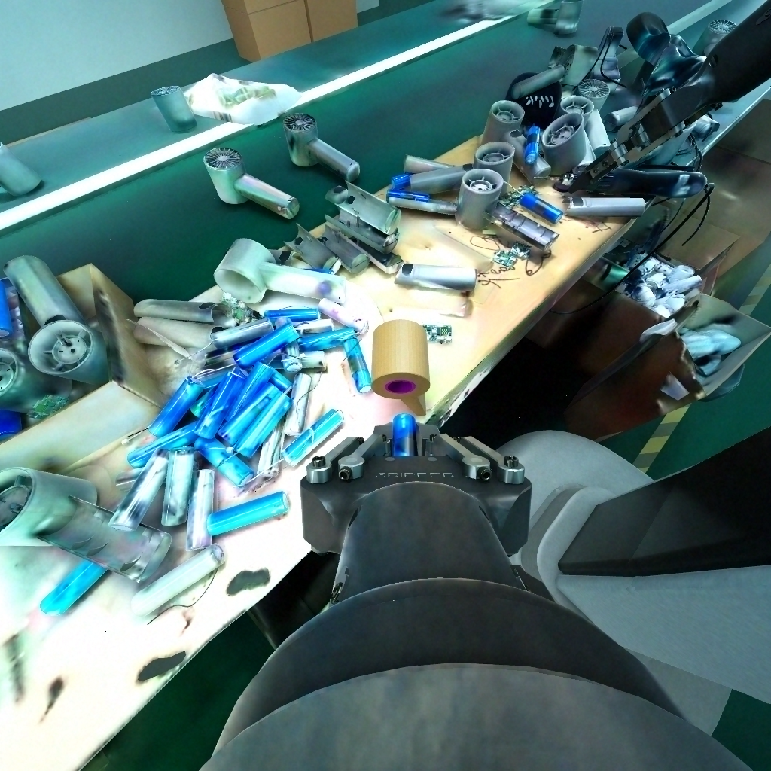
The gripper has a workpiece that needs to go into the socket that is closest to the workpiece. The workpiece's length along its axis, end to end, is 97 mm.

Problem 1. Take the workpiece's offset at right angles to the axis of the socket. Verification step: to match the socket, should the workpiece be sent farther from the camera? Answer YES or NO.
NO
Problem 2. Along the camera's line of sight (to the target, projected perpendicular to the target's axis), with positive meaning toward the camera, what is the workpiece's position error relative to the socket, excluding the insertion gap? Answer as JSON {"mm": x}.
{"mm": -3}
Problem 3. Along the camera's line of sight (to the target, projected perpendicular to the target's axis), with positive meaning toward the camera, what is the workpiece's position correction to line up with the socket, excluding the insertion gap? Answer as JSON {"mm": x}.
{"mm": 3}
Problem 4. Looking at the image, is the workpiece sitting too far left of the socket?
No
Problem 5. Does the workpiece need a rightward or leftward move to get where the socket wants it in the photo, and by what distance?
Leftward, 2 mm
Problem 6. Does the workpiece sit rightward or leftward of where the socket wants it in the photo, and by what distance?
Rightward, 2 mm
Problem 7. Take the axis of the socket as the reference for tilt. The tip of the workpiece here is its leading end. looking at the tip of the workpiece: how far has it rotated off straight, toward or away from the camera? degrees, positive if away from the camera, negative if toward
+14.6°
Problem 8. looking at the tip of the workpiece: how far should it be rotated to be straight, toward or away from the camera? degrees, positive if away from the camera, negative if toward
-14.6°
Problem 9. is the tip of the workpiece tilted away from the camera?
yes
